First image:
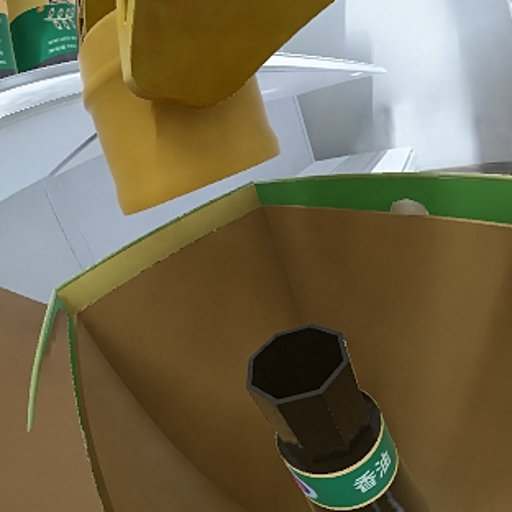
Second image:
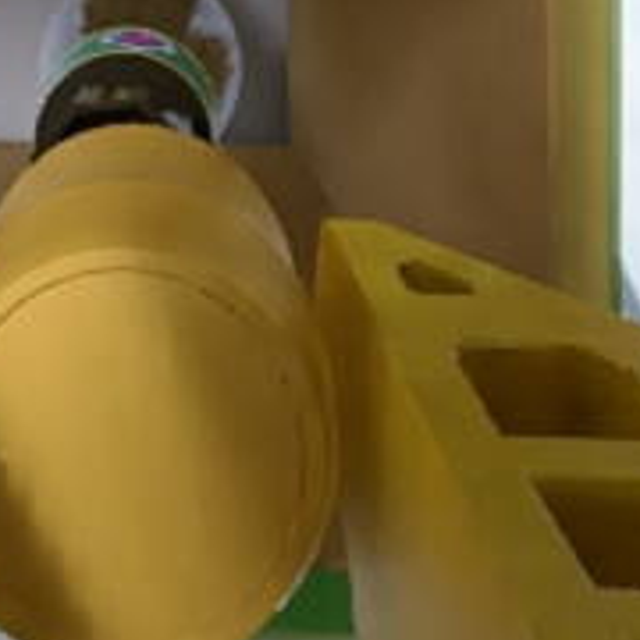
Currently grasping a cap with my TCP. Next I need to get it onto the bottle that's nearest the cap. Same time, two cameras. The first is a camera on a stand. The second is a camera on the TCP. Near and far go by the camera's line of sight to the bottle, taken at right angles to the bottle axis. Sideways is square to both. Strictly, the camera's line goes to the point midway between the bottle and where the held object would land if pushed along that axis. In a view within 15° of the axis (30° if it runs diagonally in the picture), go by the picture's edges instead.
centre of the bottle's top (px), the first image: [295, 360]
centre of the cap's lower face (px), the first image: [201, 179]
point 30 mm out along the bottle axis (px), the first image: [250, 256]
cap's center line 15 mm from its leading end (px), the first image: [177, 109]
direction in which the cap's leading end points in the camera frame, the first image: [0.24, 0.85, 0.48]
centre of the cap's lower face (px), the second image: [135, 282]
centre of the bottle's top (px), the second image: [114, 185]
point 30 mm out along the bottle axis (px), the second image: [101, 245]
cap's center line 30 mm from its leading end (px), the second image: [125, 430]
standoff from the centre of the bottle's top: 48.0 mm
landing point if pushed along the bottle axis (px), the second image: [145, 174]
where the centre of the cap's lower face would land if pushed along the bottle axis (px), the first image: [278, 357]

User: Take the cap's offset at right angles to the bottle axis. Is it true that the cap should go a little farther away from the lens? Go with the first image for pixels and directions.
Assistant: No

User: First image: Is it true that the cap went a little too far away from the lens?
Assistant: Yes
